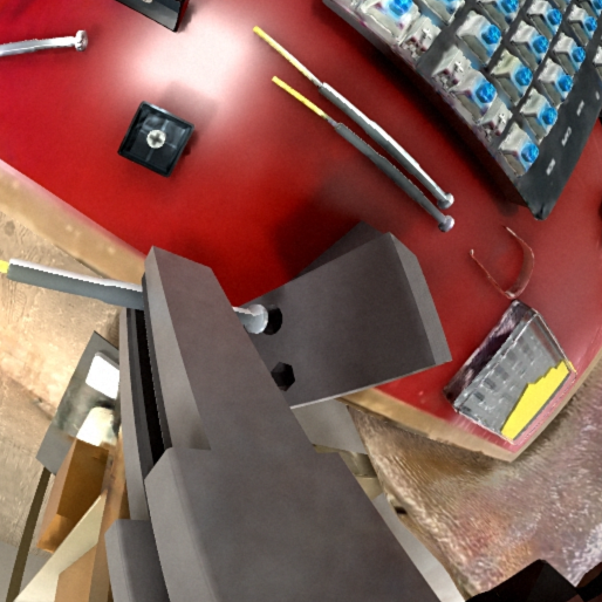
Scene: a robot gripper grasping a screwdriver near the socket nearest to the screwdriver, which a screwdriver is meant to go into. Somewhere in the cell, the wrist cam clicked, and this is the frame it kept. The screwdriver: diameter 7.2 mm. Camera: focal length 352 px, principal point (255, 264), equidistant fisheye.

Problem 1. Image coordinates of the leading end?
(258, 319)

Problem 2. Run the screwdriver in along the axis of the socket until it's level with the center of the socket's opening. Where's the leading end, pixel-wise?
(268, 320)

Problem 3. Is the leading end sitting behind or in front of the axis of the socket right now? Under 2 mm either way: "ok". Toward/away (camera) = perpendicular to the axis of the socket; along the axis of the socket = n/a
ok

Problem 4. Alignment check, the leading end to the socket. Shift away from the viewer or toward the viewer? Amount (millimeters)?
0 mm

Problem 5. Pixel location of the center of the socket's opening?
(270, 319)

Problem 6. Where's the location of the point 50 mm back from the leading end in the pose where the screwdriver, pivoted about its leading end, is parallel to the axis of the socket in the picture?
(56, 282)

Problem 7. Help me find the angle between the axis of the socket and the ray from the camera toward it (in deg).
39°

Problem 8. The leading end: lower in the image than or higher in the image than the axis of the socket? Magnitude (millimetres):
0 mm

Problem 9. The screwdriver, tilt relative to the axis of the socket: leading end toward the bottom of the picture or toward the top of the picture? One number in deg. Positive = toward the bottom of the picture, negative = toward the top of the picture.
+1

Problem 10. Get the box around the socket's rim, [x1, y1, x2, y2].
[258, 304, 282, 335]

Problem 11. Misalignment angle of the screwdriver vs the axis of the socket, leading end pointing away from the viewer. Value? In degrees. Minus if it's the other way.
-5

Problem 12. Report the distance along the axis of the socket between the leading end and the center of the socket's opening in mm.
4 mm

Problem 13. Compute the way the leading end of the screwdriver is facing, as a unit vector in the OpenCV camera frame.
[0.71, 0.23, 0.66]

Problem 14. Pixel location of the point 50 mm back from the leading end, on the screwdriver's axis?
(51, 277)
